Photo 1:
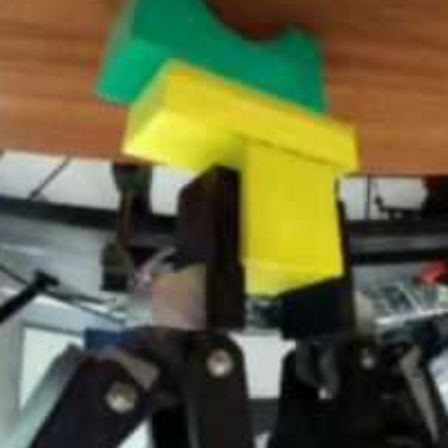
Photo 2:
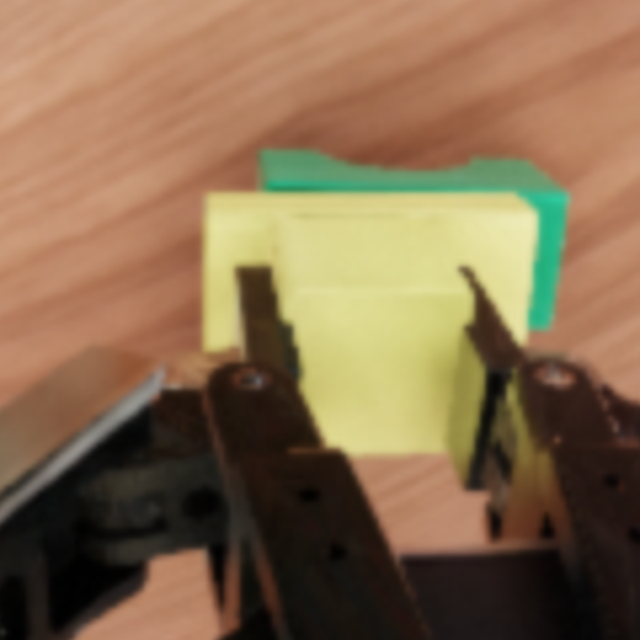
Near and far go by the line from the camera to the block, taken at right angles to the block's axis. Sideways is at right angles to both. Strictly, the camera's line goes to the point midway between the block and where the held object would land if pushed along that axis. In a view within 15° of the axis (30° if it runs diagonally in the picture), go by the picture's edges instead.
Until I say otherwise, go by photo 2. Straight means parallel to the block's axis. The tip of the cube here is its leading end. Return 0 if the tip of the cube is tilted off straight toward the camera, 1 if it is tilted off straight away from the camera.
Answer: 0

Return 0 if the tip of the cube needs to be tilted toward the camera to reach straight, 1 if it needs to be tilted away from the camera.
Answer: 1

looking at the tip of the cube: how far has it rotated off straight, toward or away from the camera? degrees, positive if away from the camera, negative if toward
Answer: -5°

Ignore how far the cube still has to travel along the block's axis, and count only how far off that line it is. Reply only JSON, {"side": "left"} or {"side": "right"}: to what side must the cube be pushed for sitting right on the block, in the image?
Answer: {"side": "right"}

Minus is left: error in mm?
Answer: -5 mm
